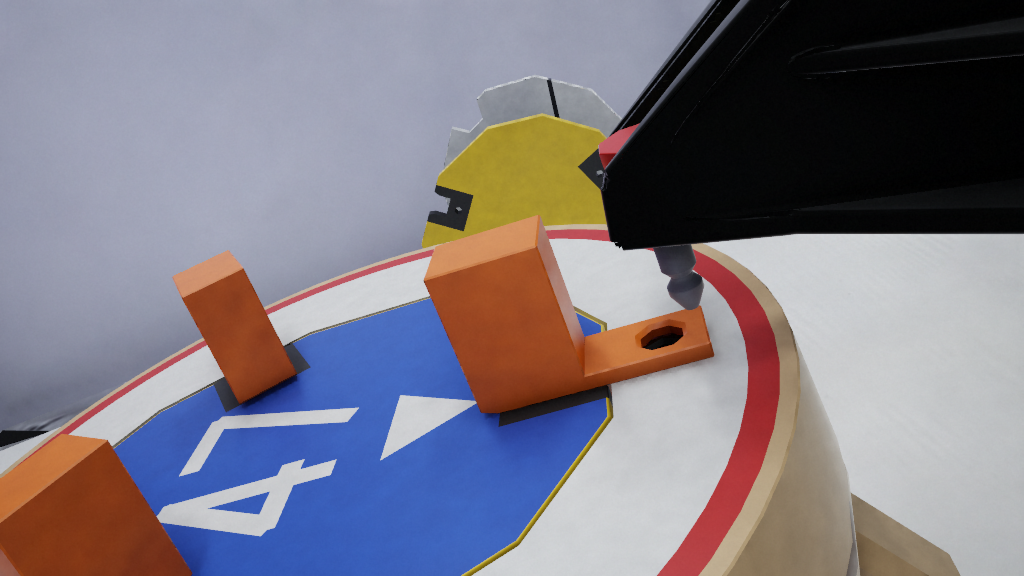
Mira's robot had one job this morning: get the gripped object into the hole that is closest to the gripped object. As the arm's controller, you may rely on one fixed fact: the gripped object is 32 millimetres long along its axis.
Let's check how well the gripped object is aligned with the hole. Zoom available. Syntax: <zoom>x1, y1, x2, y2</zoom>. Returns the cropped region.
<zoom>620, 200, 820, 400</zoom>
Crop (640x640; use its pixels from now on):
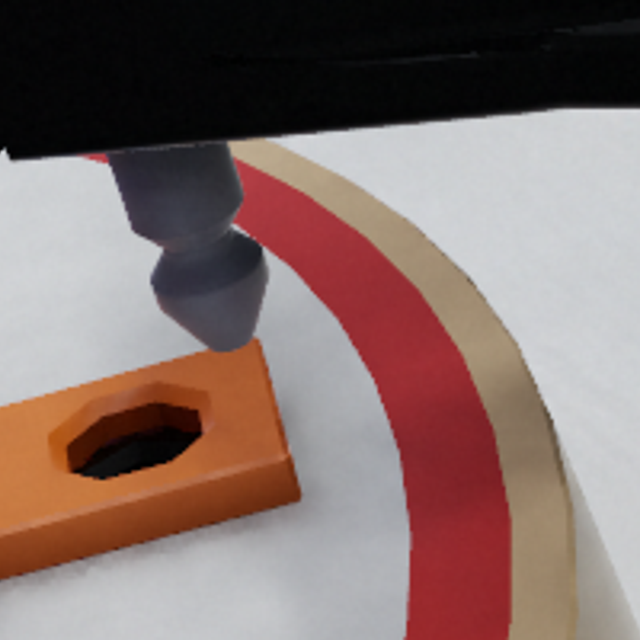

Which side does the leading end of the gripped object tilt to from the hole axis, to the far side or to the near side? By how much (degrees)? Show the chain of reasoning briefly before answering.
If it were straight, the gripped object would be seen about 63° from end-on
It's seen about 62° from end-on
Its upper end leans 63 - 62 = 1° to the near side, so its leading end points to the far side
Answer: 1 deg to the far side

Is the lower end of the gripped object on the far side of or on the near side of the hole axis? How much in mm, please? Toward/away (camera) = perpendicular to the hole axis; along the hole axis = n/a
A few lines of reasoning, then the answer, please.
Leading end at (232, 344), hole at (131, 431)
Gap along the axis ≈ 5.8 mm
Pushed straight in, it lands at (260, 436)
Its miss has a component of 42.0 px to the near side
Scale that way ≈ 8.96 px/mm
Offset = 42.0 / 8.96 = 4.7 mm
Answer: 4.7 mm to the near side

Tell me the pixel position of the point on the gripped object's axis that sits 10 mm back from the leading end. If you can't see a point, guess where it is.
(177, 179)

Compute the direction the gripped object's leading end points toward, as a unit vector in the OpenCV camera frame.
[0.36, 0.85, 0.39]

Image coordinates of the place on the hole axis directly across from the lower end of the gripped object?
(101, 341)

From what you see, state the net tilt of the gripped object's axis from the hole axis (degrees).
1
